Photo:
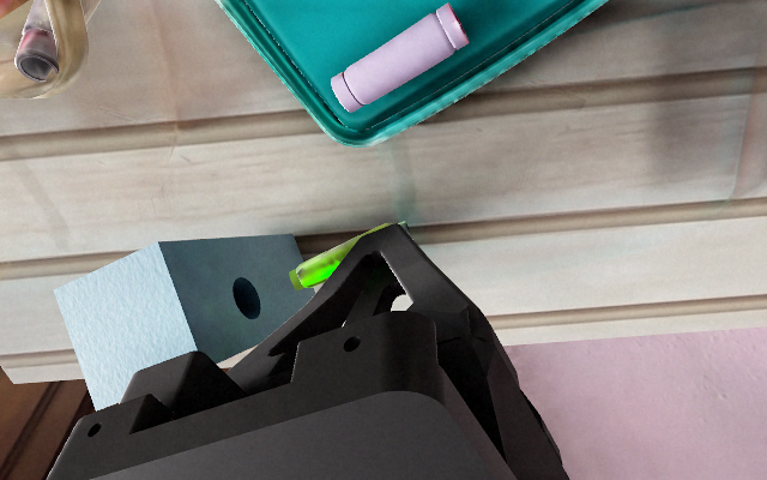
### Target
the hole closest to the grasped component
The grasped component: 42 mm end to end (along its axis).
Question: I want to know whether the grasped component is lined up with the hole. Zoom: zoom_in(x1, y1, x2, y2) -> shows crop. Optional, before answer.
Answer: zoom_in(200, 210, 370, 380)
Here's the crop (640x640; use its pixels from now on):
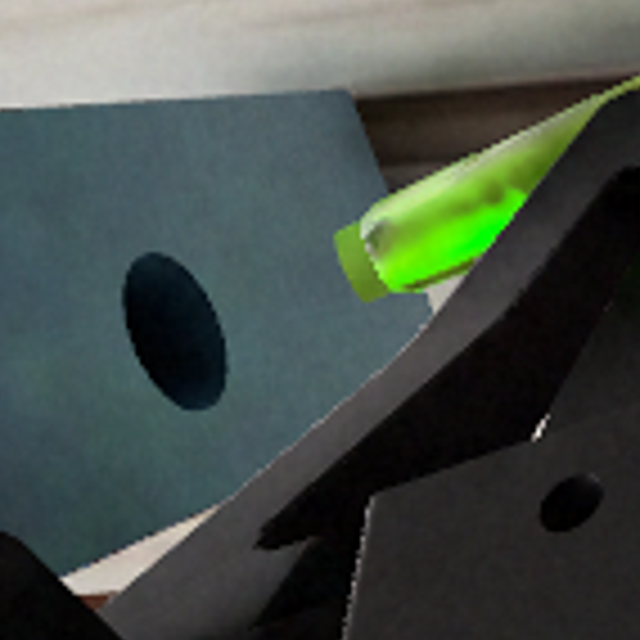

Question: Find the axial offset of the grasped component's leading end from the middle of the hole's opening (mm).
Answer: 15 mm

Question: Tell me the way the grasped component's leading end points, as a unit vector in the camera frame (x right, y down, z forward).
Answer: [-0.92, 0.39, 0.09]

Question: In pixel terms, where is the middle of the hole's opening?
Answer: (177, 331)

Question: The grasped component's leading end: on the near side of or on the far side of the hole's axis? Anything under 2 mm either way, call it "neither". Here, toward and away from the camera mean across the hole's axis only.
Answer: Far side

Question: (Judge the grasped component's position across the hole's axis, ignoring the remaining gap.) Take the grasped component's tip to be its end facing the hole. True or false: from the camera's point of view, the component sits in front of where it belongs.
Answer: False

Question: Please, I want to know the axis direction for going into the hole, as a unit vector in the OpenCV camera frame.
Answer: [-0.90, 0.37, 0.25]

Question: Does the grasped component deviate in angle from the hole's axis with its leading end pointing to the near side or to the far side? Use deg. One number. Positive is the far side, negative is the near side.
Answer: -10

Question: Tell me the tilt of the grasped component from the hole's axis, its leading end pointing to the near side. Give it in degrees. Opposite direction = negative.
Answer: 10

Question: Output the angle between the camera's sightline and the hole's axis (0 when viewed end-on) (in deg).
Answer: 60°

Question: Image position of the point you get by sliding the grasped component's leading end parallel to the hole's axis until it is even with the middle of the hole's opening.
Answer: (212, 324)

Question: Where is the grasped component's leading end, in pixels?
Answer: (351, 267)
